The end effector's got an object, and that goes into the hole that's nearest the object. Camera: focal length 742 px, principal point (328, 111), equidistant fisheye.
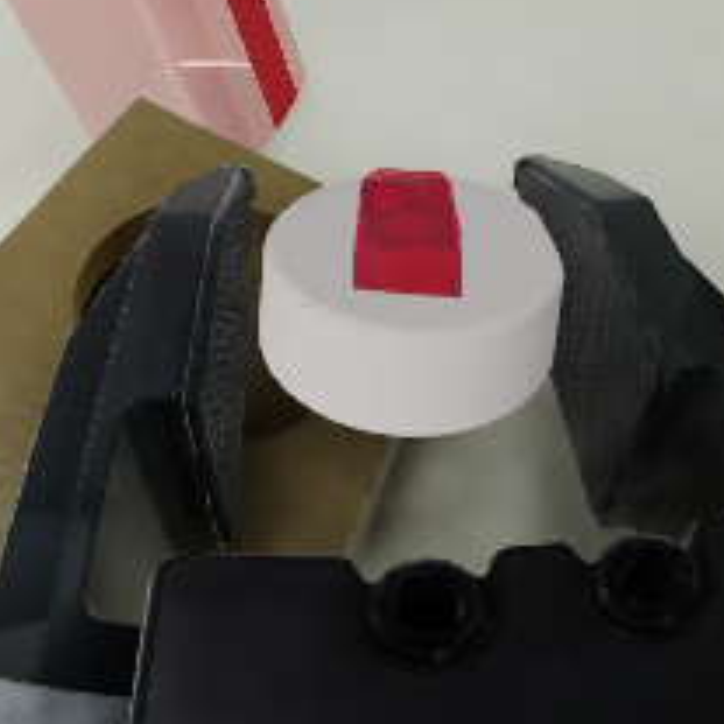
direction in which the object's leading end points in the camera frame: [0.00, 0.92, 0.39]

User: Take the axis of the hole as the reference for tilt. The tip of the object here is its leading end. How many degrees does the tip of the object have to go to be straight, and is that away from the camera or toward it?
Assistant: 16°, away from the camera

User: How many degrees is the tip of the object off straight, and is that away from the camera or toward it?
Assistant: 16°, toward the camera
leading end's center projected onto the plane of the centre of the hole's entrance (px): (388, 361)
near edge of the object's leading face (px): (371, 433)
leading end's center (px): (409, 328)
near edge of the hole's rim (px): (156, 430)

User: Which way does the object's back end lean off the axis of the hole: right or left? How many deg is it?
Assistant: 17° left

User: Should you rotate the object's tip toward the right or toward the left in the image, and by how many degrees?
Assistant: Toward the left, 17°
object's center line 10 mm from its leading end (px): (413, 268)
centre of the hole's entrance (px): (215, 310)
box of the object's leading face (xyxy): [259, 247, 554, 437]
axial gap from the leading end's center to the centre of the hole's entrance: 10.0 mm
